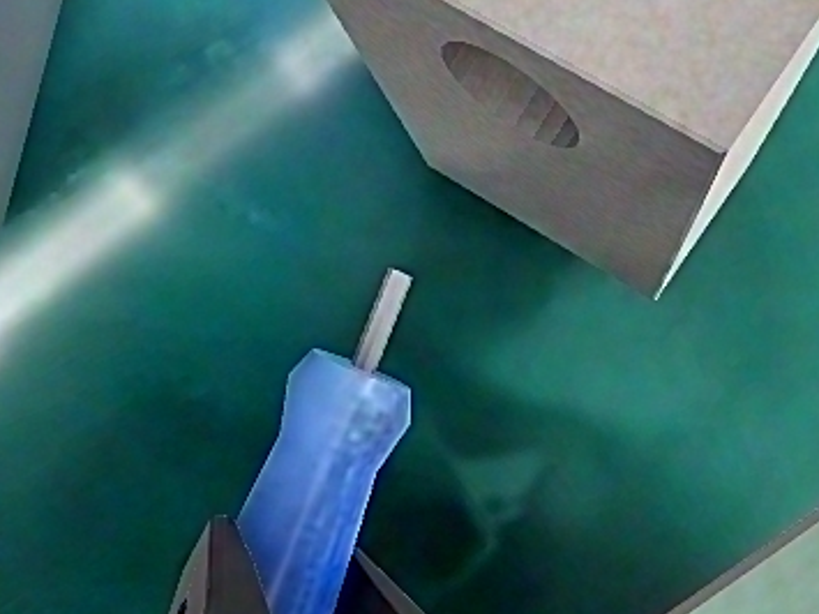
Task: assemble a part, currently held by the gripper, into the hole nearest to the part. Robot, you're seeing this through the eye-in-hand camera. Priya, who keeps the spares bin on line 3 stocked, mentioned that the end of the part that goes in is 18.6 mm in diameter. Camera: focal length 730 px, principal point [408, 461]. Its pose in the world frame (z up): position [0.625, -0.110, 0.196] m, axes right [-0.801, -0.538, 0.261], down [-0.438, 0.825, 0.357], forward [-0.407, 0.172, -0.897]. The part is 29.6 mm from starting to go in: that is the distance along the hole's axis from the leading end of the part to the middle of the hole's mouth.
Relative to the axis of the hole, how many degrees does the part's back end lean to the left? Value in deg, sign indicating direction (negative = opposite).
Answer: -10

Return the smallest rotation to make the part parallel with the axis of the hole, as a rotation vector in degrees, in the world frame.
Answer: [-4, 0, -9]

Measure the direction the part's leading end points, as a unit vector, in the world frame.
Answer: [0.16, -0.98, -0.06]
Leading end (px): [400, 272]
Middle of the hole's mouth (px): [509, 97]
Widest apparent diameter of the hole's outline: 166 px
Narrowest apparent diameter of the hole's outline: 52 px
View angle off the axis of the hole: 74°
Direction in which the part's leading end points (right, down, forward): [0.38, -0.91, -0.18]
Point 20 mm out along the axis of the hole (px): [435, 218]
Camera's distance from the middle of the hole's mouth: 12.0 cm
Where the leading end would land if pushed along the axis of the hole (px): [508, 98]
